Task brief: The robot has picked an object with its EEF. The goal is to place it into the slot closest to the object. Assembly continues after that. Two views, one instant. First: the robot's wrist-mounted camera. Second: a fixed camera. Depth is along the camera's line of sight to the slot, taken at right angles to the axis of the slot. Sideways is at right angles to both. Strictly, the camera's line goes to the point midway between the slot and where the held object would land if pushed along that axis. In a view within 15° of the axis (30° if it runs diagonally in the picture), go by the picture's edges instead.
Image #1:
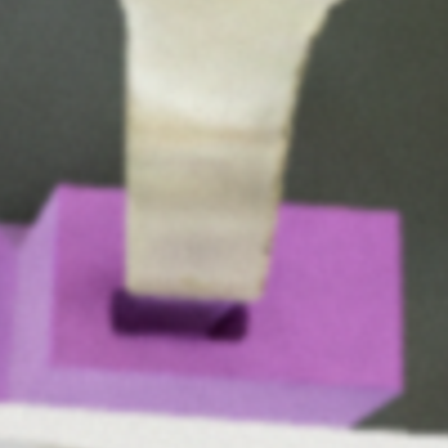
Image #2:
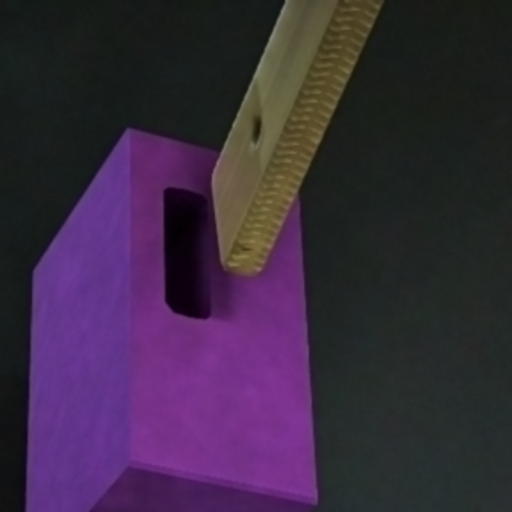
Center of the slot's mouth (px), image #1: [179, 315]
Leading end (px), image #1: [194, 281]
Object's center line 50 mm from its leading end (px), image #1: [203, 226]
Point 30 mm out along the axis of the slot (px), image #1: [219, 272]
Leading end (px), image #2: [231, 231]
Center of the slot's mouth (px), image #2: [187, 251]
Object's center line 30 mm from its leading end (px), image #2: [299, 87]
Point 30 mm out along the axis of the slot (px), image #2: [269, 144]
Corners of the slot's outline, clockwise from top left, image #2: [163, 183], [207, 195], [211, 322], [165, 311]
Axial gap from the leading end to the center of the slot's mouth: 0.0085 m
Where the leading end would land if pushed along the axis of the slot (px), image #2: [209, 260]
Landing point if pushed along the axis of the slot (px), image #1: [183, 293]
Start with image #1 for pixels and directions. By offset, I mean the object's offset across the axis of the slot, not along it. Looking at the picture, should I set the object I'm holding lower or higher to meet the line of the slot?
lower
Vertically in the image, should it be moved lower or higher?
Lower
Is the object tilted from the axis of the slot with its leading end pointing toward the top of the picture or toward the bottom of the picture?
Up
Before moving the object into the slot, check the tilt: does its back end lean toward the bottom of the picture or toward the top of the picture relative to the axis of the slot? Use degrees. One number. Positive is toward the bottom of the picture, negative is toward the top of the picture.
5
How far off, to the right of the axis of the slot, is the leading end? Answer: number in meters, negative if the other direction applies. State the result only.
0.0006
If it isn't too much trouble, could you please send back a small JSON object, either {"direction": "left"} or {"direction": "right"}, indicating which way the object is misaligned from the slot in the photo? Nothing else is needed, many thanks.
{"direction": "right"}
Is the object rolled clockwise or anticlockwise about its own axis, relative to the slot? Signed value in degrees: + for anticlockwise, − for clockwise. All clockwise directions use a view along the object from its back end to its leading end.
-1
